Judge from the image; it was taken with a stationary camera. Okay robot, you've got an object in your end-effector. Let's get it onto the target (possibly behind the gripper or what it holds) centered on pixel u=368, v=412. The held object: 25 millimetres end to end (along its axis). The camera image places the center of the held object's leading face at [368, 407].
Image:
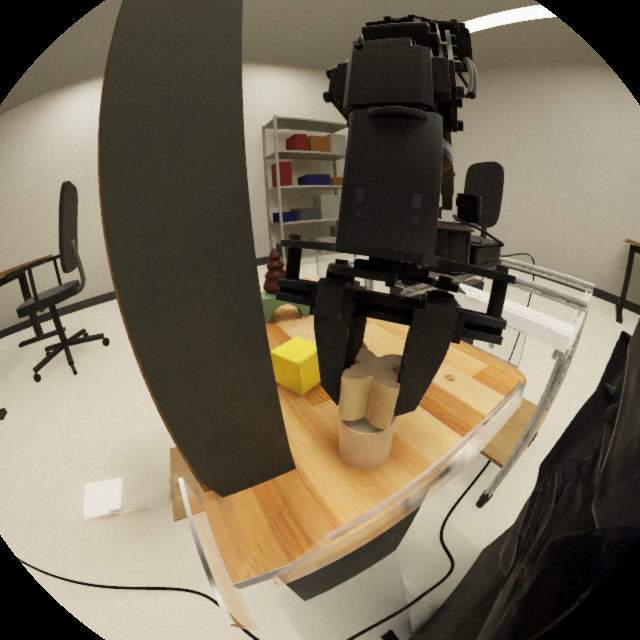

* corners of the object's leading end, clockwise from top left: [350, 386], [395, 395], [388, 430], [336, 418]
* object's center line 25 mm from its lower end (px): [375, 366]
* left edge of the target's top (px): [339, 410]
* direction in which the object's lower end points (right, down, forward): [-0.02, 0.89, 0.46]
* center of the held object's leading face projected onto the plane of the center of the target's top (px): [367, 415]
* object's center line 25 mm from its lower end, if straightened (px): [371, 364]

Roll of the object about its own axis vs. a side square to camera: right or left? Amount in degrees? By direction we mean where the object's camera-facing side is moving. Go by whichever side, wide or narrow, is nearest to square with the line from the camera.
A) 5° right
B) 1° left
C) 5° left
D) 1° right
C

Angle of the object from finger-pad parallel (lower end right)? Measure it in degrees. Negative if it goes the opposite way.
0

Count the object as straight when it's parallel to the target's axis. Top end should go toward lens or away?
away

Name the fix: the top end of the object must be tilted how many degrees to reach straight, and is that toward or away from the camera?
3 degrees away from the camera

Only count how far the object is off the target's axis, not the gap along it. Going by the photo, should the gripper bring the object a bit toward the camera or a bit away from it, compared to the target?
A bit away from the camera, 1.9 mm.

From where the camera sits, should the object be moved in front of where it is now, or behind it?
behind

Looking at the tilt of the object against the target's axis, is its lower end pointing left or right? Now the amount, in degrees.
left, 4°

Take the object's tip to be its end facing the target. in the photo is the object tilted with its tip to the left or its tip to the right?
left
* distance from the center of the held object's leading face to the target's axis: 1.9 mm
